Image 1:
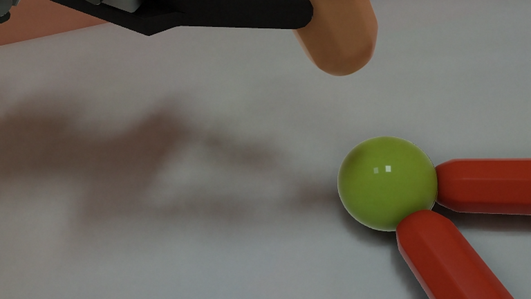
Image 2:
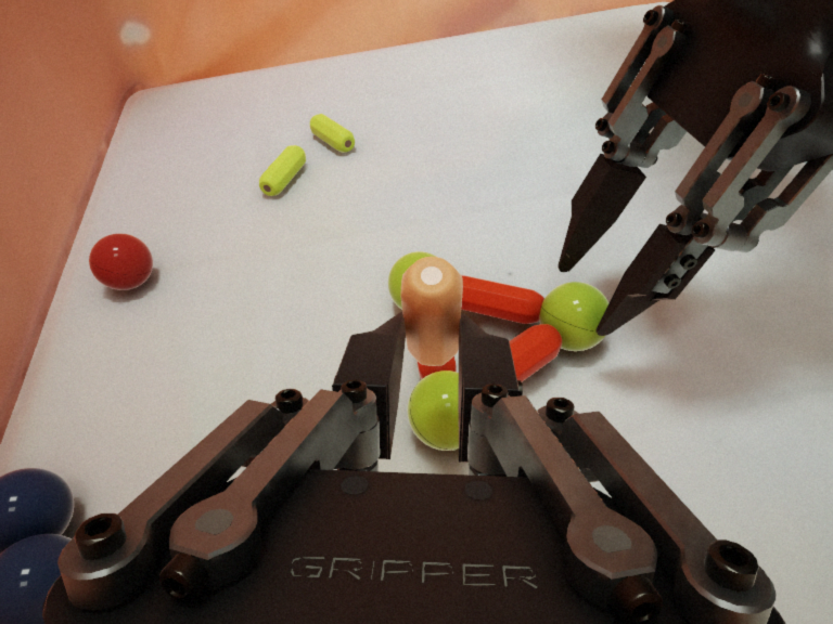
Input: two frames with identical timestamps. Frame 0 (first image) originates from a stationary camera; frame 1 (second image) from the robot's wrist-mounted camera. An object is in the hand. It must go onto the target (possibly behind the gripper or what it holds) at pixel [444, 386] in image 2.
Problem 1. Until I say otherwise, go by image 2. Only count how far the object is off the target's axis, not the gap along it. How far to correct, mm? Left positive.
-3.9 mm
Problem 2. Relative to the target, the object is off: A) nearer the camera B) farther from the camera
A
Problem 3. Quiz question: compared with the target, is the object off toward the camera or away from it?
Toward it
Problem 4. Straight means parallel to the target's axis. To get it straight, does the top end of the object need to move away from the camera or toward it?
Away
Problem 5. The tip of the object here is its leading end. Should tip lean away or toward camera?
toward
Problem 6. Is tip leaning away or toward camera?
away
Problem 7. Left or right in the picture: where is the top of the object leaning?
Right
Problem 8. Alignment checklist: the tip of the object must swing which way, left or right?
right
